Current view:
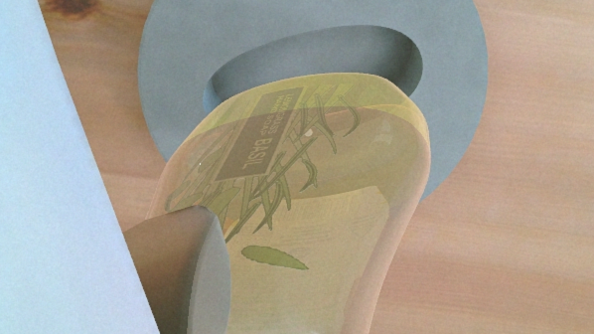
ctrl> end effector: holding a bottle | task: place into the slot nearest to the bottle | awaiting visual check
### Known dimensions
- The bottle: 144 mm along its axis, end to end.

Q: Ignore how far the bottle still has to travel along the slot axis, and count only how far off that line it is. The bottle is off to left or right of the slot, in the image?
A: Left
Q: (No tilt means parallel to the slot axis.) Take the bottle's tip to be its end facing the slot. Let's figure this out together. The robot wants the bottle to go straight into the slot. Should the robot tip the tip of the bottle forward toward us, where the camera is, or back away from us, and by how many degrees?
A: Back away from us, 3 degrees.
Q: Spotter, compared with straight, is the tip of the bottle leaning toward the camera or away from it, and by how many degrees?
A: Toward the camera, 3°
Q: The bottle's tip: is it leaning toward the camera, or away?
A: toward
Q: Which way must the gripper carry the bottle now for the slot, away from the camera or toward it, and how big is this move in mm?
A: Toward the camera, 4 mm.
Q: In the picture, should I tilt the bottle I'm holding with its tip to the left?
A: Yes
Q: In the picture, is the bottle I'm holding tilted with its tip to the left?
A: No
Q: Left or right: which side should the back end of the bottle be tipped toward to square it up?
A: Right
